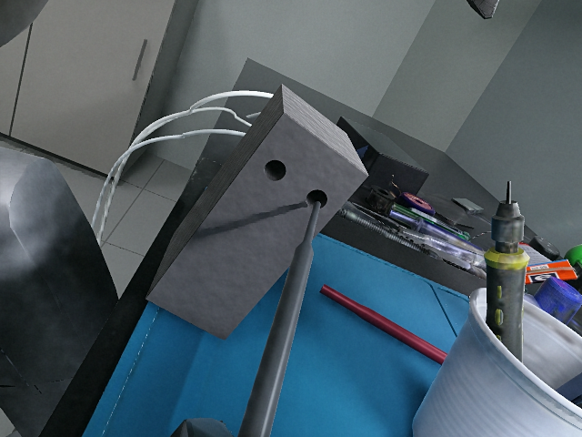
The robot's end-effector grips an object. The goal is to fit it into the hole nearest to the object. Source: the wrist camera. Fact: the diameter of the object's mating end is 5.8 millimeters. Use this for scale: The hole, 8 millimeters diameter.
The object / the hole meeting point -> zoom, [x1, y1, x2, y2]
[280, 160, 380, 260]
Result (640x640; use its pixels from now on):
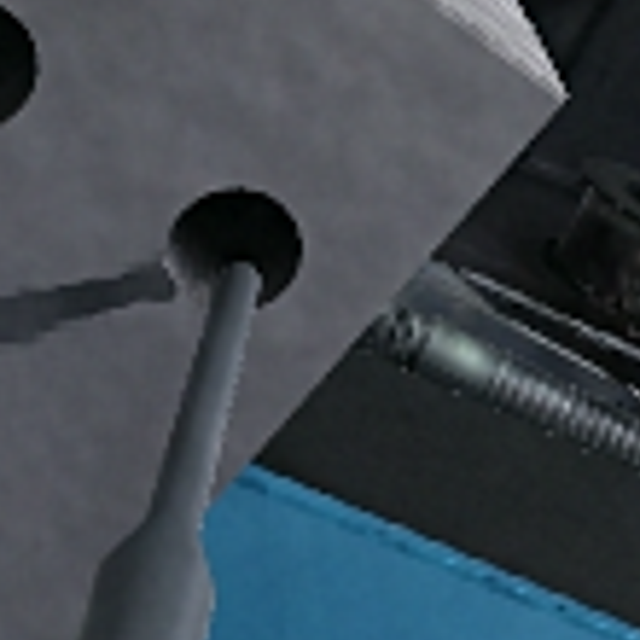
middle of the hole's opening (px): (233, 251)
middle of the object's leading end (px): (239, 280)
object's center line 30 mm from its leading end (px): (163, 558)
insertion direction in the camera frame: [-0.03, -0.44, 0.90]
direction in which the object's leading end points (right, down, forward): [0.17, -0.47, 0.86]
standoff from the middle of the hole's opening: 4.0 mm
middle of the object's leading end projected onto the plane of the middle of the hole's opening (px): (233, 252)
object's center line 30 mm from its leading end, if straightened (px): (293, 539)
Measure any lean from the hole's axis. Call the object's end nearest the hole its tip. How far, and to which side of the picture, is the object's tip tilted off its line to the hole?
12.1° to the right
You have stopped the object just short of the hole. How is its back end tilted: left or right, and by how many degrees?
Left, 12.1°
